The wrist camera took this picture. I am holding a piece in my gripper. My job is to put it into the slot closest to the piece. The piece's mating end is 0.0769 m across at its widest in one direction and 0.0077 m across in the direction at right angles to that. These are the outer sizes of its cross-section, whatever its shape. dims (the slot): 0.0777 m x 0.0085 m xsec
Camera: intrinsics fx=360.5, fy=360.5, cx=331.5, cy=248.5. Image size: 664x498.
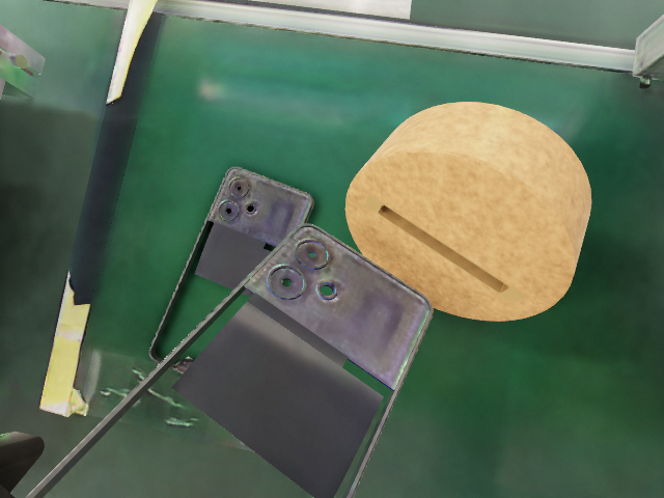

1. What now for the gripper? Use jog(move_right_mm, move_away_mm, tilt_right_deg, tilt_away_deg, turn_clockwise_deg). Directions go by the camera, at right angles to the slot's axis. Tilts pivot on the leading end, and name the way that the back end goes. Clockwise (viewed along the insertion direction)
jog(27.9, 2.3, -1, 9, 2)
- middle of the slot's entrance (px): (441, 248)
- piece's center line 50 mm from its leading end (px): (314, 339)
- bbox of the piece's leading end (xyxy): [308, 220, 431, 305]
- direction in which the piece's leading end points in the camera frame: [0.49, -0.60, 0.63]
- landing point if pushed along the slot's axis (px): (396, 219)
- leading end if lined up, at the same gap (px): (415, 295)
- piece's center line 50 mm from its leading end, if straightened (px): (310, 345)
